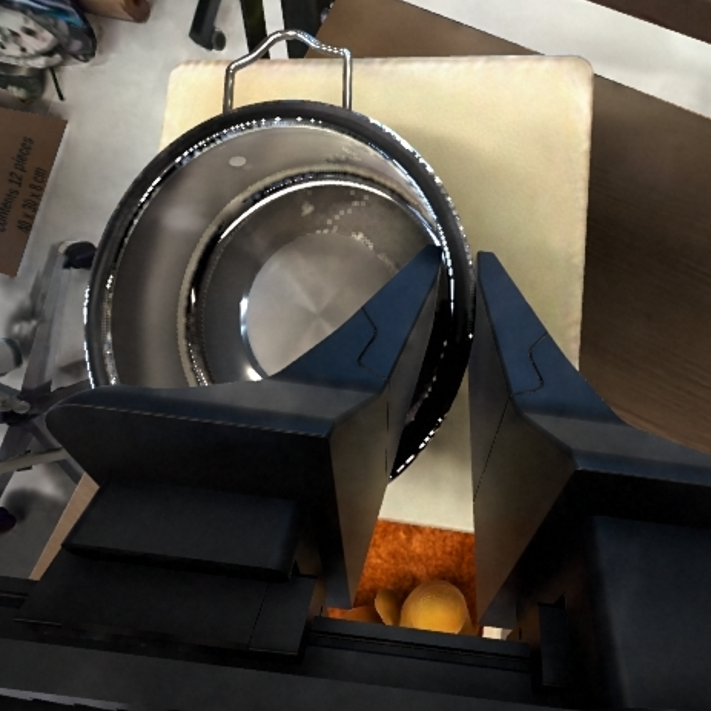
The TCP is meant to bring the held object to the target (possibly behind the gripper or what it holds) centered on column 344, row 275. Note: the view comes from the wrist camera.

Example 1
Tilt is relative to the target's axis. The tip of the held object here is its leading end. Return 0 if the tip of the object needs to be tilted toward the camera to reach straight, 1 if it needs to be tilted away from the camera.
1
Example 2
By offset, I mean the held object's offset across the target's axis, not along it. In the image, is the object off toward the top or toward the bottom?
Bottom
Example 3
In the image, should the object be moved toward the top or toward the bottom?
Top
